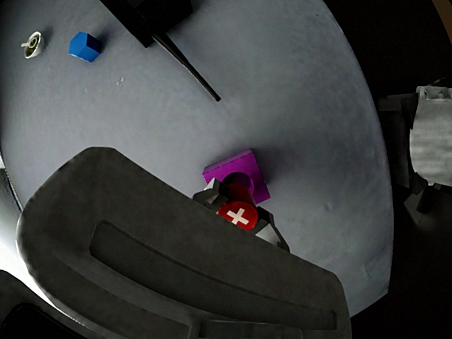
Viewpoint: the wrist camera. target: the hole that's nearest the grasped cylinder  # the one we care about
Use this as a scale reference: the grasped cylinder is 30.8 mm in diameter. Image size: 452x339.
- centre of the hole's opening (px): [237, 188]
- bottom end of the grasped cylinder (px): [235, 198]
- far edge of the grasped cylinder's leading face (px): [239, 213]
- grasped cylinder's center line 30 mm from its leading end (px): [238, 217]
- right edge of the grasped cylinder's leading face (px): [252, 194]
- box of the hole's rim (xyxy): [220, 171, 253, 203]
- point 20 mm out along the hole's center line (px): [239, 195]
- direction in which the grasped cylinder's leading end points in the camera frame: [-0.03, -0.33, 0.94]

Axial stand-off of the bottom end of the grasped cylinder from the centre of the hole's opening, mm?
Hard to tell at this size: about 5 to 24 mm. A closer look would settle it.
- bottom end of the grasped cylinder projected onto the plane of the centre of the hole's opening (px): [234, 193]
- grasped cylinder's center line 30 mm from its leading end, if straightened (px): [238, 213]

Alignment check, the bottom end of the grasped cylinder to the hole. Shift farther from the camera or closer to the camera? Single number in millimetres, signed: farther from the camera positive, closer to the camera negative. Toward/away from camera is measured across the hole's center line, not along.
-4.5

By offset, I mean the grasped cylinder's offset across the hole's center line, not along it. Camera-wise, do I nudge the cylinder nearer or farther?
nearer

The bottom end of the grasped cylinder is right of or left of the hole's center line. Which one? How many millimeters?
left, 4.4 mm

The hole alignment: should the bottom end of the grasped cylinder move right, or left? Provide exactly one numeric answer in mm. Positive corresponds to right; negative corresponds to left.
4.4

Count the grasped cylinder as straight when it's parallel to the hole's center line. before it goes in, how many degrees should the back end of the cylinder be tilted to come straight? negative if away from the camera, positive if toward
+7°
